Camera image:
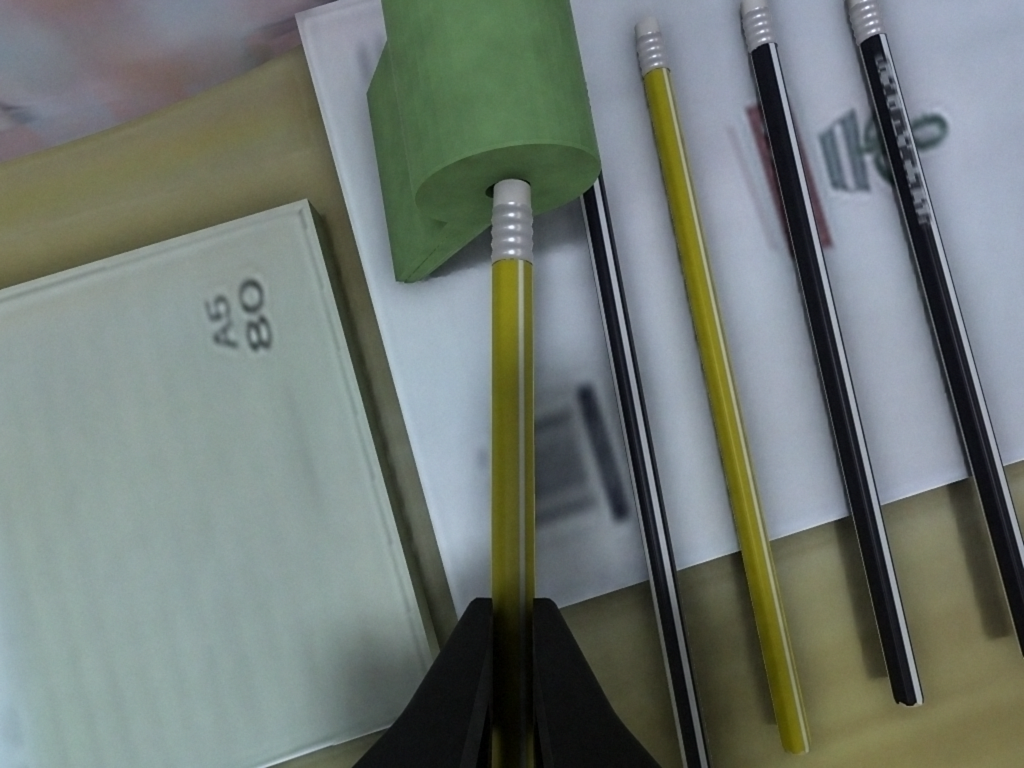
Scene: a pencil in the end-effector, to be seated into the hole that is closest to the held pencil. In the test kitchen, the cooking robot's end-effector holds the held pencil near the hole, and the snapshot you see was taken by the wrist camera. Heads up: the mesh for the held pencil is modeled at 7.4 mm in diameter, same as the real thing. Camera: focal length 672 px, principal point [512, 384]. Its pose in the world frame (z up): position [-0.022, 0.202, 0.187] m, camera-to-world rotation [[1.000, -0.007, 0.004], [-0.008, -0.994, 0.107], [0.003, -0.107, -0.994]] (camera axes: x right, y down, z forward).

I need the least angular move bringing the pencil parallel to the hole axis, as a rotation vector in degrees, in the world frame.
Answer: [3, 1, 10]
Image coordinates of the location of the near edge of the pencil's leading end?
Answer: [510, 176]
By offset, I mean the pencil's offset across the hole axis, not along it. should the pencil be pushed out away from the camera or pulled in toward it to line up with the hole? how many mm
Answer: pushed out away from the camera, 4.2 mm
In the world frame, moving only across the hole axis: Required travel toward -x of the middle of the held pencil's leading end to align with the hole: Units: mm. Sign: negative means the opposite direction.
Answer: 0.6
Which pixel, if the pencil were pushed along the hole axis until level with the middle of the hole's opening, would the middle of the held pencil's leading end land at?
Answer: [511, 179]
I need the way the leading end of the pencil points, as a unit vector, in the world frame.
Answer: [0.01, 1.00, -0.06]
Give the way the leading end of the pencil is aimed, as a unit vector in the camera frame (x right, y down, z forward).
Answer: [0.00, -0.99, 0.17]
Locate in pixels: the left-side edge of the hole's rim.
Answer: [485, 193]
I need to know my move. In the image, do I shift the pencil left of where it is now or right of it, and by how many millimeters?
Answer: Left of it, 0.9 mm
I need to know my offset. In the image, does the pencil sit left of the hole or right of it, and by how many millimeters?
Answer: Right of it, 0.9 mm
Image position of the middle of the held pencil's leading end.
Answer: [512, 184]
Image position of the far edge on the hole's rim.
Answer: [509, 197]
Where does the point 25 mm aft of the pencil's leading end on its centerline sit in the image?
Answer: [512, 319]
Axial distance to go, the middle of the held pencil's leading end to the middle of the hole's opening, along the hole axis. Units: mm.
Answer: 1.1 mm
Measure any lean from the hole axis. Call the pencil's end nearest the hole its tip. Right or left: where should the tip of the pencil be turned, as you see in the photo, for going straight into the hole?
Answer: left
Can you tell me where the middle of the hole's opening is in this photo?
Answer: [507, 189]
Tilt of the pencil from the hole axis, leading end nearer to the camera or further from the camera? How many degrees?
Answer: 4 degrees further
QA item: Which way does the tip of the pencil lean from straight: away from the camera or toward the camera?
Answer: The tip leans 4° away from the camera.
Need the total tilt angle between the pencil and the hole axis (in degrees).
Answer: 10
